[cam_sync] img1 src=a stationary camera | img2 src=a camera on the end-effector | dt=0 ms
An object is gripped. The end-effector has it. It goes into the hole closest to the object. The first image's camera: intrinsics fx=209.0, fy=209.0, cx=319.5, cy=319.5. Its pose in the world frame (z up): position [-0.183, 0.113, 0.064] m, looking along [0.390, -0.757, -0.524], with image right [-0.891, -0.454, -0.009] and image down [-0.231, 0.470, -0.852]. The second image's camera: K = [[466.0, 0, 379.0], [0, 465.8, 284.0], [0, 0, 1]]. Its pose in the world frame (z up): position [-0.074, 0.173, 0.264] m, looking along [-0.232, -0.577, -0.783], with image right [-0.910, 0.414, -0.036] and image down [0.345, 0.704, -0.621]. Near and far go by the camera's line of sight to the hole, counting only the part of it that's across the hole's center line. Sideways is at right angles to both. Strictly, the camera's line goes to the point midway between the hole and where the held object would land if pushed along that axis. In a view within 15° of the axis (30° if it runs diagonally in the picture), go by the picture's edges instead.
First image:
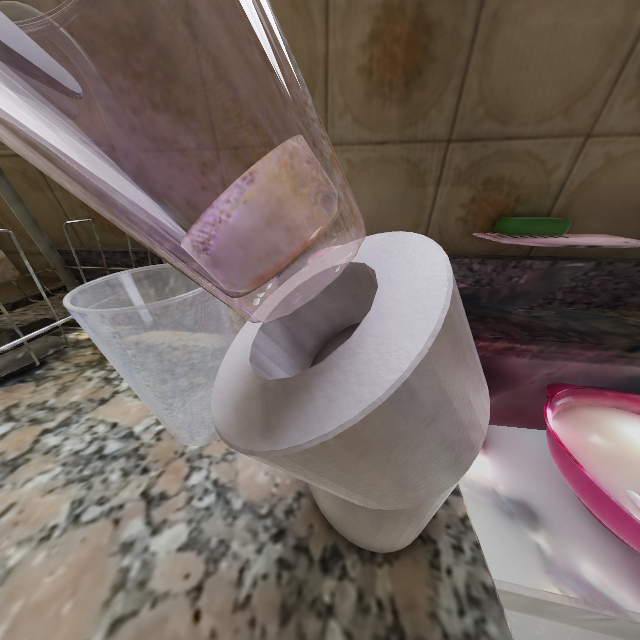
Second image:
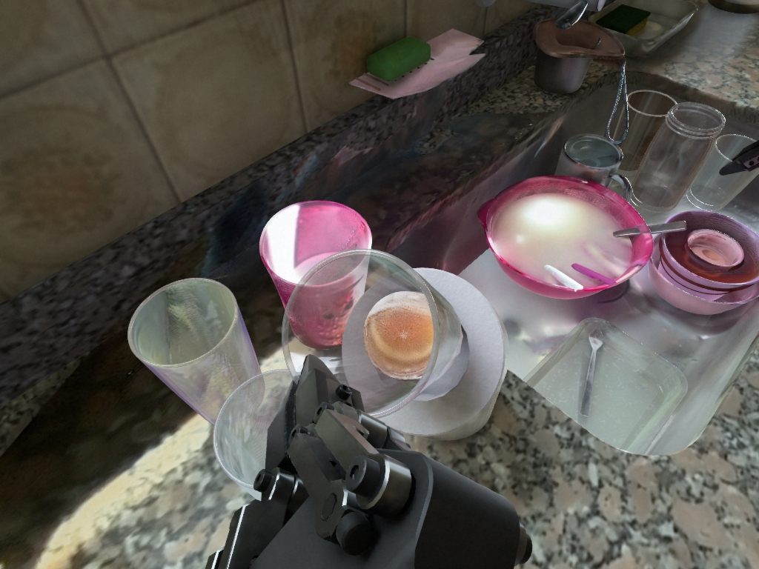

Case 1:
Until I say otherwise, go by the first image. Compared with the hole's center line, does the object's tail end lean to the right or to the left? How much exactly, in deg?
Left, 1.2 deg
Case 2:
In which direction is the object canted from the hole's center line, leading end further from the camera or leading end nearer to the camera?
Nearer
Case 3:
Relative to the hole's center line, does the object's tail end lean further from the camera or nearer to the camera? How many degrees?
Further, 2.2 deg
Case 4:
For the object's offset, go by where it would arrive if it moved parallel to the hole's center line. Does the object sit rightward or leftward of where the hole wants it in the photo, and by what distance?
Rightward, 8.7 mm
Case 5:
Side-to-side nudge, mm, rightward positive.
-8.7 mm
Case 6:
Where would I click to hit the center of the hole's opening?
[306, 311]
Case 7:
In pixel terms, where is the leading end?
[305, 273]
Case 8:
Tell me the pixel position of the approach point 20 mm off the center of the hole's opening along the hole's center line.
[272, 272]
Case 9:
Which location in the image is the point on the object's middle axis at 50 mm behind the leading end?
[176, 115]
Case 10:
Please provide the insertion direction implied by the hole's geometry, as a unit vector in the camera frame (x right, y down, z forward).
[0.56, 0.66, 0.51]
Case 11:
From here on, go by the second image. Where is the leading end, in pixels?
[419, 335]
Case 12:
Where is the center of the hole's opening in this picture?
[419, 350]
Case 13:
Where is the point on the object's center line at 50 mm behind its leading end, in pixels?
[390, 334]
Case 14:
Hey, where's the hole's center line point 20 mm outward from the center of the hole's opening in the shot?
[410, 350]
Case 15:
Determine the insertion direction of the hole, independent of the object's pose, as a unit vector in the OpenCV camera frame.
[0.30, 0.13, 0.94]
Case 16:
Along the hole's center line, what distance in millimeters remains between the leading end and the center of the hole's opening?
12.7 mm
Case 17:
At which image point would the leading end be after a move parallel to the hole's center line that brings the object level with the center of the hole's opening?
[423, 336]
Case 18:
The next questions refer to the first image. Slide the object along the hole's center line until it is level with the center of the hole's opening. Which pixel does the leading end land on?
[324, 298]
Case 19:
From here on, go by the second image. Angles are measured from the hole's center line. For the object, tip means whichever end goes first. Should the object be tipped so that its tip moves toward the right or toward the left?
Its tip should move toward the left.
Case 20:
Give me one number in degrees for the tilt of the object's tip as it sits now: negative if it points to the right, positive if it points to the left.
-2.4°
